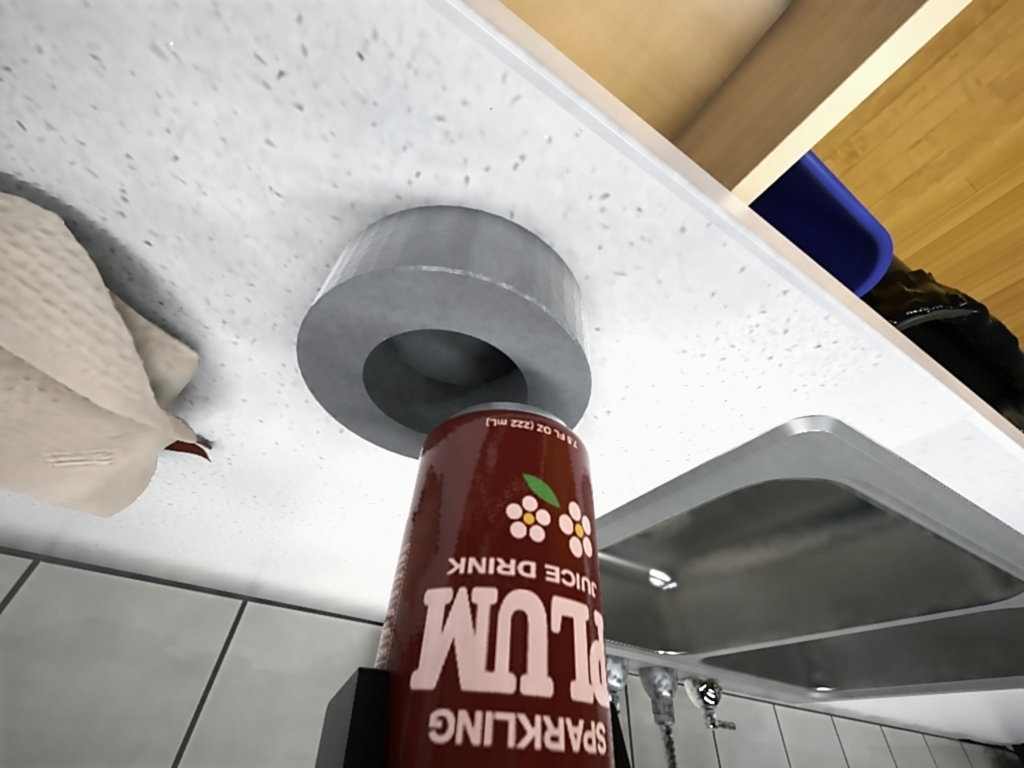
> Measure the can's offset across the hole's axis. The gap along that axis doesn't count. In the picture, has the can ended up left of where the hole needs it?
No

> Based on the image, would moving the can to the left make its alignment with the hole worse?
No

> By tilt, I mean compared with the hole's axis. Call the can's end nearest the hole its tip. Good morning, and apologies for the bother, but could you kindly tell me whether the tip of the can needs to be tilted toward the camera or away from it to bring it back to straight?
Away
